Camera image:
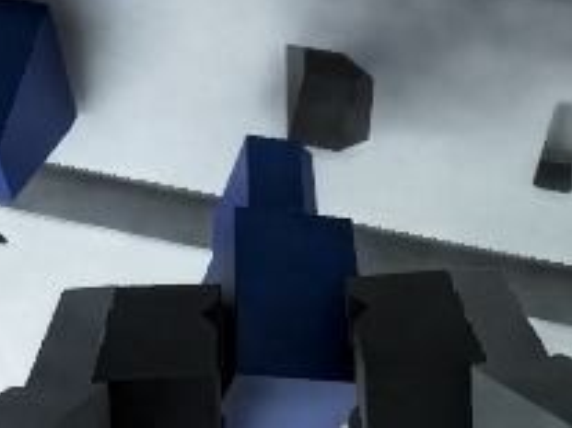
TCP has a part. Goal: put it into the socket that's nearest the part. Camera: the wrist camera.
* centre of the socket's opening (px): (325, 102)
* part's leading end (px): (263, 182)
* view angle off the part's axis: 56 degrees
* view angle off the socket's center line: 53 degrees
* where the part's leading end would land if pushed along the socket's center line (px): (280, 118)
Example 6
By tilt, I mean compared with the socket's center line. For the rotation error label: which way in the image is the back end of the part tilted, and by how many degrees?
Right, 15°
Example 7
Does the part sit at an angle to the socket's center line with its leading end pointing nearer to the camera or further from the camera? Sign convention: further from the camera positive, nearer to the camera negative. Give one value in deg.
4
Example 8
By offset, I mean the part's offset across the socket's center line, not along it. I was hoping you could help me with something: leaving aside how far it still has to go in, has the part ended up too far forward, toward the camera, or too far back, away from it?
back
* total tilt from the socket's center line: 15 degrees
